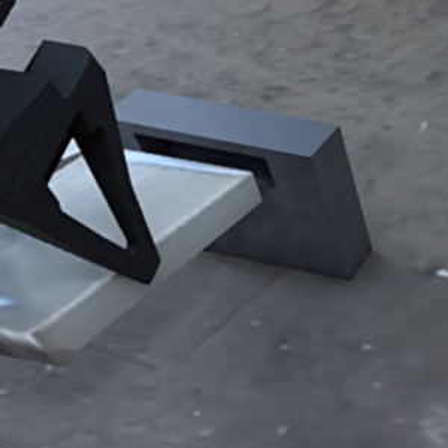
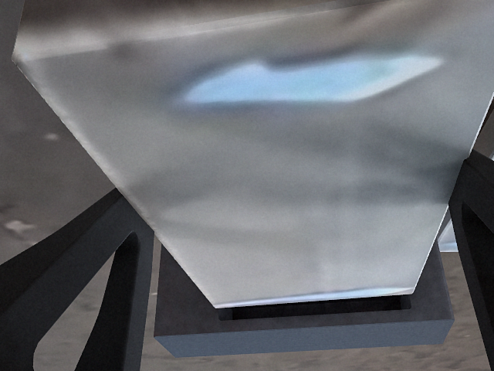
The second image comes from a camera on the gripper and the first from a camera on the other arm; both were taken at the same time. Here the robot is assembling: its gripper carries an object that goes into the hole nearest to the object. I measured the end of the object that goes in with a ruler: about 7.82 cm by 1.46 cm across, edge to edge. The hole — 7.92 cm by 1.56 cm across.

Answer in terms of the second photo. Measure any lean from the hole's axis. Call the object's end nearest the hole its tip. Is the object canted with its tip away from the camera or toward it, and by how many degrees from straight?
Tip away from the camera, 5°
